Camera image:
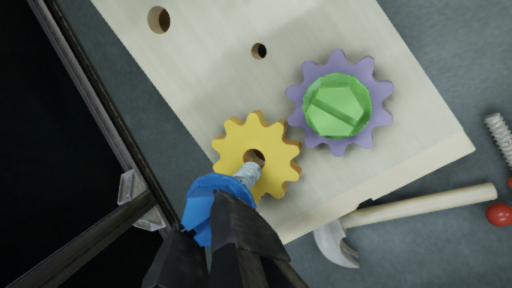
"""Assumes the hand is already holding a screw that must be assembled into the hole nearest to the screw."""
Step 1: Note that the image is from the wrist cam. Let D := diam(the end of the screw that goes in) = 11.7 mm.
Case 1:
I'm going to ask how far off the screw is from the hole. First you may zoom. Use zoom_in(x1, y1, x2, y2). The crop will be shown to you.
zoom_in(210, 120, 310, 220)
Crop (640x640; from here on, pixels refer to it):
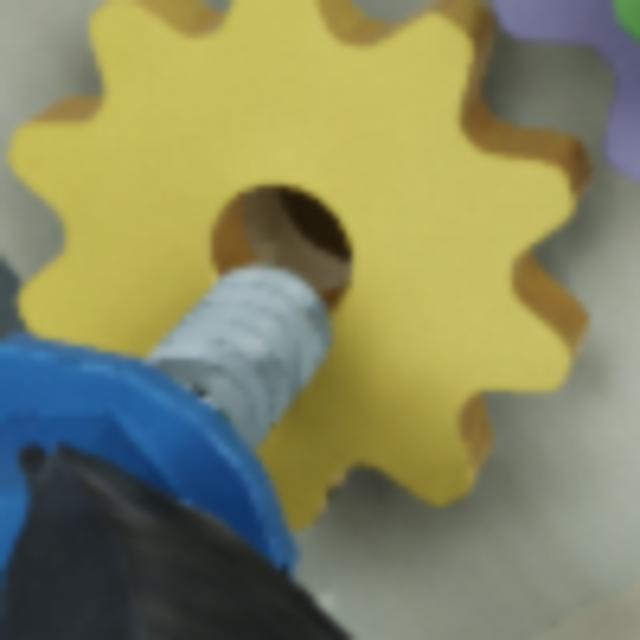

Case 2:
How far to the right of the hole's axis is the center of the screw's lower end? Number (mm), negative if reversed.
+0.7

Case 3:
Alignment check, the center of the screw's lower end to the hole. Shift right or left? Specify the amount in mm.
Left, 0.7 mm

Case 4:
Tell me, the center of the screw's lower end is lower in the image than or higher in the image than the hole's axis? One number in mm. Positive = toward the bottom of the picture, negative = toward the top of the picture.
+5.0

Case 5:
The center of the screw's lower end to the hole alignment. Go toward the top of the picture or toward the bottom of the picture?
Up

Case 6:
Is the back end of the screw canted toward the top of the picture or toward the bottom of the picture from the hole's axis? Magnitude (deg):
Down, 1°
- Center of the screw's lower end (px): (278, 320)
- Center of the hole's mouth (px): (280, 255)
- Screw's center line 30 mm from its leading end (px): (153, 470)
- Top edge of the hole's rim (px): (280, 184)
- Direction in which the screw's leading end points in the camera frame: [0.31, -0.31, 0.90]
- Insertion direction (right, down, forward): [0.31, -0.30, 0.90]
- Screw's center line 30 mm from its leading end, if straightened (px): (155, 467)
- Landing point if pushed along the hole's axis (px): (288, 309)
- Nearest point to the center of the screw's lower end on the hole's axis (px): (270, 266)
